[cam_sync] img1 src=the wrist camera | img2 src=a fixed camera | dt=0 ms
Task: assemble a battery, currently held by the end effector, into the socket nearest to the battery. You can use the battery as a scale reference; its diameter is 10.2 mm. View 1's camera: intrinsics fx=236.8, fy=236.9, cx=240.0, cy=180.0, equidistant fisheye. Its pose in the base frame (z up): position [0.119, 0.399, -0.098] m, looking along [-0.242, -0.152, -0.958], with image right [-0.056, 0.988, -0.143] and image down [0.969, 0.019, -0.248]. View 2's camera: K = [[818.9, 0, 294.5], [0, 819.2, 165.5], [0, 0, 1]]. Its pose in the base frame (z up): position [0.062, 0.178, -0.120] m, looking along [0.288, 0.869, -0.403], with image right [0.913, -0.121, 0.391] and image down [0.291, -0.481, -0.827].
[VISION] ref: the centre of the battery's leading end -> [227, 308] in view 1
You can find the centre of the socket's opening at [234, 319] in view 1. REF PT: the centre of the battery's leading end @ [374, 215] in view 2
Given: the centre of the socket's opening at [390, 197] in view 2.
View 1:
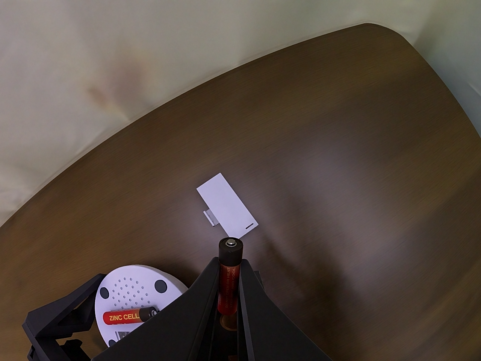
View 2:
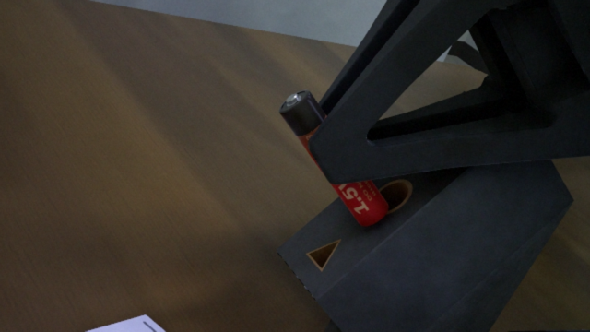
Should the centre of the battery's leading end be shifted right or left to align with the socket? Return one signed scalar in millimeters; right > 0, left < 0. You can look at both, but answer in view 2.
7.0
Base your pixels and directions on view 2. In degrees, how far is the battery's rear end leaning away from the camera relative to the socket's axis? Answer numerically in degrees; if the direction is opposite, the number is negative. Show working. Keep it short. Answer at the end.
If it were straight, the battery would be seen about 56° from end-on
It's seen about 62° from end-on
Its rear end leans 62 - 56 = 6° away from the camera, so its leading end points towards the camera
So: 6
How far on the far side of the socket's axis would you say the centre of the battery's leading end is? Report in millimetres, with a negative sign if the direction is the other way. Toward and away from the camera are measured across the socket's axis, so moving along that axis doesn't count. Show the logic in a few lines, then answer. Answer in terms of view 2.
View 2: leading end at [374, 215], socket at [390, 197]
View 1: leading end at [227, 308], socket at [234, 319]
Let g be the gap along the axis, d the offset away from view 2's camera, and s the offset to the right in view 2
s ≈ -7.0 mm
In view 2 it looks -1.7 mm out along the axis: 0.84 g + 0.55 d + 0.01 s = -1.7
In view 1 it looks -3.1 mm across the axis (right is positive): 1.0 d - 0.1 s = -3.1
Solving: g = 0.5 mm, d = -3.8 mm
So: -3.8
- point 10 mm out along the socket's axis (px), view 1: [233, 307]
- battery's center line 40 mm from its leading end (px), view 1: [230, 249]
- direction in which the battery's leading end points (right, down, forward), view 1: [-0.07, 0.94, 0.35]
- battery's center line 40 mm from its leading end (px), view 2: [299, 109]
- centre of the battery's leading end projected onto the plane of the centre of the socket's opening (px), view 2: [375, 216]
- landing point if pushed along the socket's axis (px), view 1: [227, 309]
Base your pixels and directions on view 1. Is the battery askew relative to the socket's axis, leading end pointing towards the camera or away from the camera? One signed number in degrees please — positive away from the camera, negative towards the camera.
2
